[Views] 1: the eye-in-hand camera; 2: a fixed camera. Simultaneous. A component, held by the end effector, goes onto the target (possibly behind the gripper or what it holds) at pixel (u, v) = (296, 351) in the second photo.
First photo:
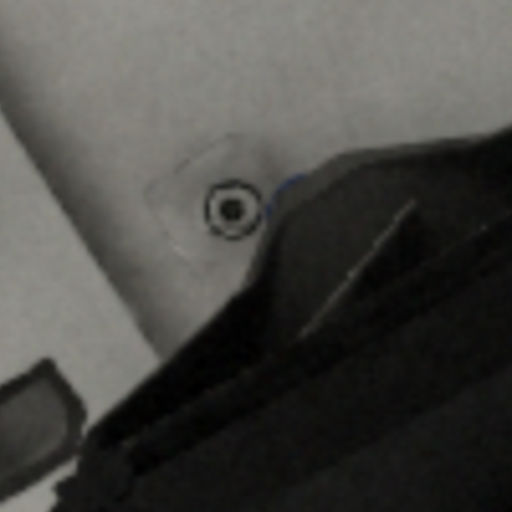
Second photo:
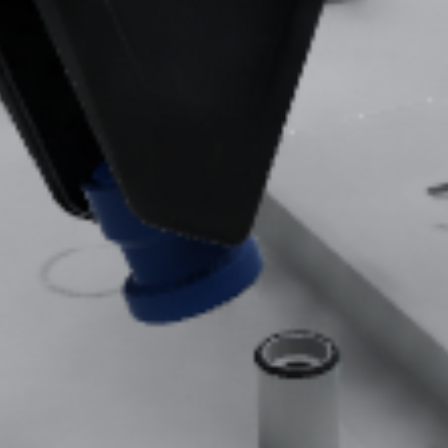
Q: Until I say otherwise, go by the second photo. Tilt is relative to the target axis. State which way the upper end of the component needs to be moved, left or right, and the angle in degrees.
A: Right, 18 degrees
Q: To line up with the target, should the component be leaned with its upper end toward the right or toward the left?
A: Its upper end should be leaned toward the right.
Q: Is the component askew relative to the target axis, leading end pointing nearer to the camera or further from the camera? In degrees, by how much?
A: nearer, 8°
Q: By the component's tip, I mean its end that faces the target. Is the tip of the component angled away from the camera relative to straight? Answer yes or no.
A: no
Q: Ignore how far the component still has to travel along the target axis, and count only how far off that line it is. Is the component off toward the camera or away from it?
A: away
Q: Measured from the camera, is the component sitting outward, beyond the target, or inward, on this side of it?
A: Outward
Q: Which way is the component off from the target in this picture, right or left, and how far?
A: Left, 9.3 mm
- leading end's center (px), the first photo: (308, 222)
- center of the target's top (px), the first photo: (234, 209)
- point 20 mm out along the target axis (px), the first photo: (252, 210)
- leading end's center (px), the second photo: (199, 291)
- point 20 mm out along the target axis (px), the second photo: (291, 165)
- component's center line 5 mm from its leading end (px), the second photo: (180, 246)
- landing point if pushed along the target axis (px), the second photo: (201, 338)
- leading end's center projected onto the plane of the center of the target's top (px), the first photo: (302, 222)
